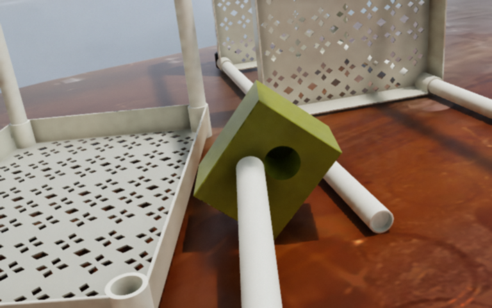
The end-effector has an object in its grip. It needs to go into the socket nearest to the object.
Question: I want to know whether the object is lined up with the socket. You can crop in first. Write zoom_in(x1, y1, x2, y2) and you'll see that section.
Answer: zoom_in(180, 60, 340, 220)
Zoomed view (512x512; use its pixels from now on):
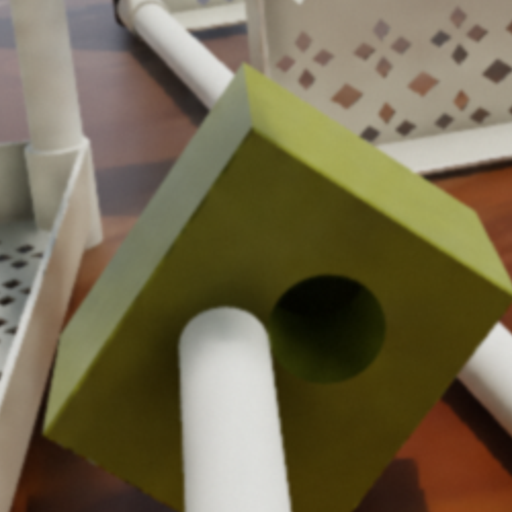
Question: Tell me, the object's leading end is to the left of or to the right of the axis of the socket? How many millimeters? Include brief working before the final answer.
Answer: Leading end at (224, 345), socket at (326, 329)
Gap along the axis ≈ 6.7 mm
Pushed straight in, it lands at (223, 330)
Its miss has a component of 102.9 px left
Scale that way ≈ 5.62 px/mm
Offset = 102.9 / 5.62 = 18.3 mm
=> 18.3 mm left
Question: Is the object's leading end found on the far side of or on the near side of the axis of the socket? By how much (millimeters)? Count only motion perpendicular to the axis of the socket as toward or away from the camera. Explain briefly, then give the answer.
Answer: Leading end at (224, 345), socket at (326, 329)
Gap along the axis ≈ 6.7 mm
Pushed straight in, it lands at (223, 330)
Its miss has a component of 13.3 px to the near side
Scale that way ≈ 5.19 px/mm
Offset = 13.3 / 5.19 = 2.6 mm
=> 2.6 mm to the near side
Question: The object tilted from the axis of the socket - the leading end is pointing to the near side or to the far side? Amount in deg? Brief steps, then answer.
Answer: Leading end at (224, 345)
30 mm back along its center line: (232, 445)
If it were straight, that would be at (228, 421)
The difference has a component of 25.7 px to the far side
At about 5.72 px/mm, that's 25.7 / 5.72 = 4.5 mm
Its rear end leans asin(4.5 / 30) = 9° that way, so its leading end points to the near side
=> 9 degrees to the near side
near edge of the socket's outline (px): (320, 275)
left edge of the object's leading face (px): (179, 351)
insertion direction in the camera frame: [-0.01, -0.37, 0.93]
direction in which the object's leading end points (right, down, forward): [-0.04, -0.50, 0.86]
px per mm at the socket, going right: 5.6
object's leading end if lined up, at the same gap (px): (330, 344)
